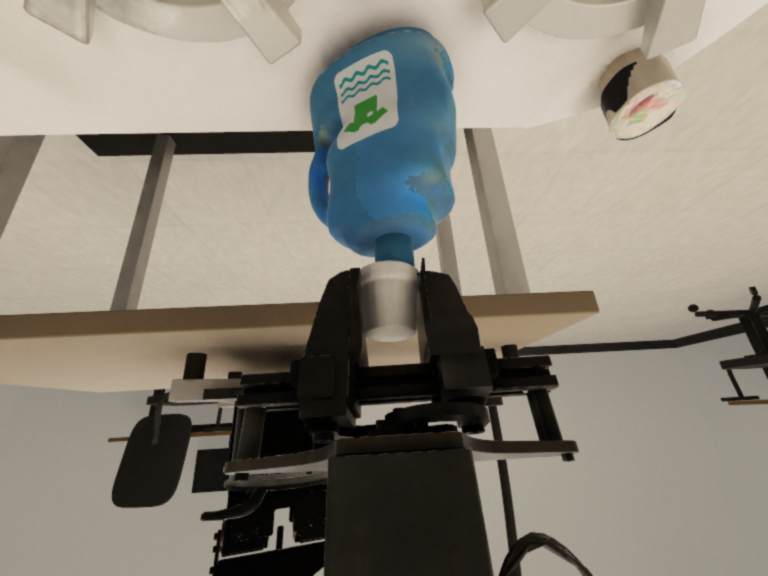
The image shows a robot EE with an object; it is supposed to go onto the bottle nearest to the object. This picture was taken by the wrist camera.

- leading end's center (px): x=387, y=276
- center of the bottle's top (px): x=395, y=270
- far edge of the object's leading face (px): x=388, y=289
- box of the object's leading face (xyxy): [356, 259, 419, 289]
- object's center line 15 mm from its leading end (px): x=389, y=311
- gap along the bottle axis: 1.7 mm
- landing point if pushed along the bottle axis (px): x=387, y=272
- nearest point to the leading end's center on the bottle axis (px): x=395, y=274
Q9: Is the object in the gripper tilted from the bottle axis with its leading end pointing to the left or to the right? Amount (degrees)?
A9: right, 1°
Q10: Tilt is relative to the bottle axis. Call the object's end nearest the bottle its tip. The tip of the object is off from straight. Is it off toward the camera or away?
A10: away
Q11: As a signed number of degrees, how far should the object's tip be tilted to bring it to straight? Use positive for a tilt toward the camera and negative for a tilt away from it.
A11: +5°
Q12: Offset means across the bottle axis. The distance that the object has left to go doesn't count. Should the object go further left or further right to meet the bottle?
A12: right
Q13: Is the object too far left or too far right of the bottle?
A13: left
